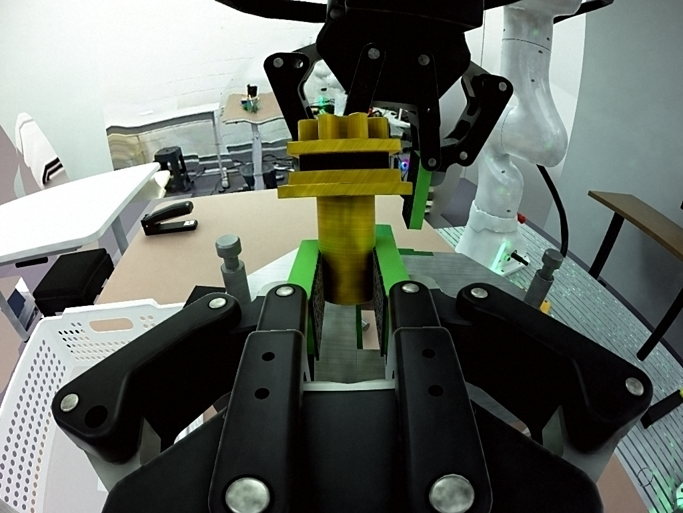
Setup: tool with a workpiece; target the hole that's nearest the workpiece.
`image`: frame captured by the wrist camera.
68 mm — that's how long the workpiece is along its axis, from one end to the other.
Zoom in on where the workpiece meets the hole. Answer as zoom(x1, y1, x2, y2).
zoom(110, 70, 470, 430)
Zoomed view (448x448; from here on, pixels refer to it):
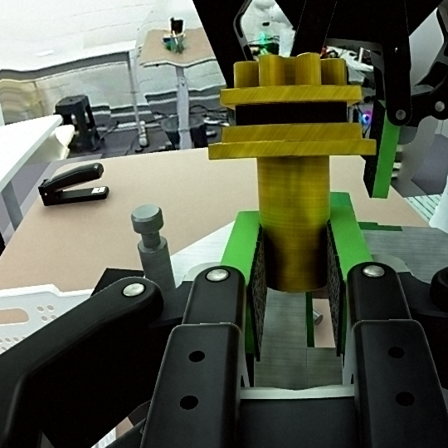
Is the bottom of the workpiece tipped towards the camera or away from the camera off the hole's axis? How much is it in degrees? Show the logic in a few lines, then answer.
If it were straight, the workpiece would be seen about 49° from end-on
It's seen about 67° from end-on
Its tail end leans 67 - 49 = 18° away from the camera, so its bottom points towards the camera
=> Towards, 18°
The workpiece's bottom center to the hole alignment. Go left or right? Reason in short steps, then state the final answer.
Bottom at (296, 279), hole at (356, 307)
Gap along the axis ≈ 13.3 mm
Pushed straight in, it lands at (294, 307)
Its miss has a component of 61.2 px left
Scale that way ≈ 2.82 px/mm
Offset = 61.2 / 2.82 = 21.7 mm
=> Right
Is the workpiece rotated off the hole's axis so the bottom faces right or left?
Right
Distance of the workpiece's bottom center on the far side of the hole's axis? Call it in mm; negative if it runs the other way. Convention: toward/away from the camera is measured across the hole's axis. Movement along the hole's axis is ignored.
-4.4
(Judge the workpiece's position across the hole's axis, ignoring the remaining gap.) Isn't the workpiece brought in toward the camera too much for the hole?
Yes
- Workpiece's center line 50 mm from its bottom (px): (291, 122)
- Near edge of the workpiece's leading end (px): (290, 293)
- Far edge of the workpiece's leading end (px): (301, 267)
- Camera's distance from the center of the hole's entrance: 13.3 cm
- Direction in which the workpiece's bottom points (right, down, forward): [0.03, 0.96, 0.26]
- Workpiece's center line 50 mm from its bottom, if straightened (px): (305, 130)
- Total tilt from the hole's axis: 19°
